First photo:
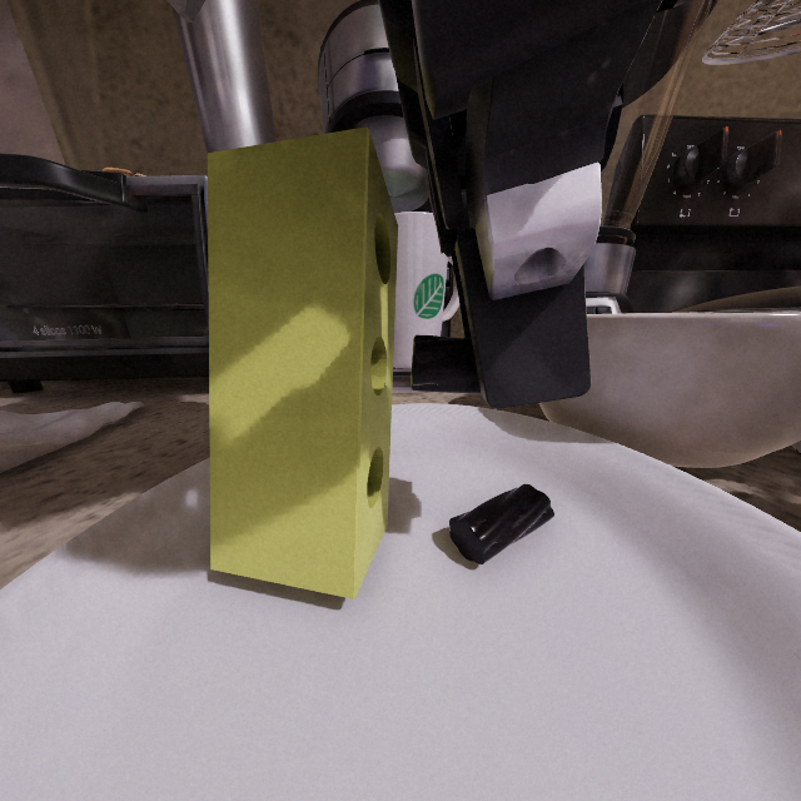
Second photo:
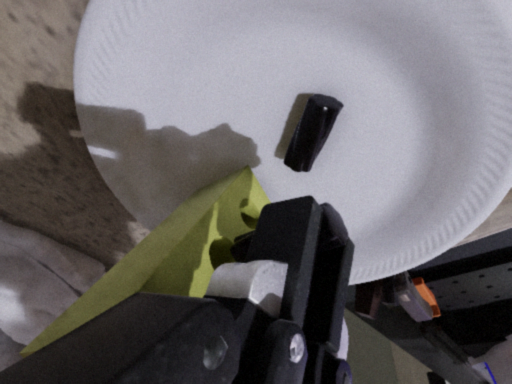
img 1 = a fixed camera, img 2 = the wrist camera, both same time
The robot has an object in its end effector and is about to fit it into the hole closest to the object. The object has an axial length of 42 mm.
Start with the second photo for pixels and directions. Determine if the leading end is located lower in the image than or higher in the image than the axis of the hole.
lower
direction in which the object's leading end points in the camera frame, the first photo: [-0.99, -0.07, 0.13]
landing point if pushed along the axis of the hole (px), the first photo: [378, 362]
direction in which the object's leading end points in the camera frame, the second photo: [-0.79, 0.40, 0.48]
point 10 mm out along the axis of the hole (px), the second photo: [242, 250]
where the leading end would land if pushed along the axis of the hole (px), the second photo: [225, 259]

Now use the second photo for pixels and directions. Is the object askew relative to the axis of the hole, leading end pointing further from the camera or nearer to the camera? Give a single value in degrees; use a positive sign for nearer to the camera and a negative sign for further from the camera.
-0.6
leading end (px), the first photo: [410, 362]

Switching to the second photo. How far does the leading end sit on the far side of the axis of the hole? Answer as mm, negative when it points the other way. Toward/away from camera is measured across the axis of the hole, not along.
-0.3
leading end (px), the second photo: [242, 254]
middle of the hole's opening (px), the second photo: [224, 255]
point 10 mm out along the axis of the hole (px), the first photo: [411, 367]
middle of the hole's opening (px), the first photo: [379, 366]
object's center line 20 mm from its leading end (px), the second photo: [283, 239]

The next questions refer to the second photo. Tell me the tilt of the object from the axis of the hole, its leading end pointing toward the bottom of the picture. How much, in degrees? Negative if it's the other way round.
3.3
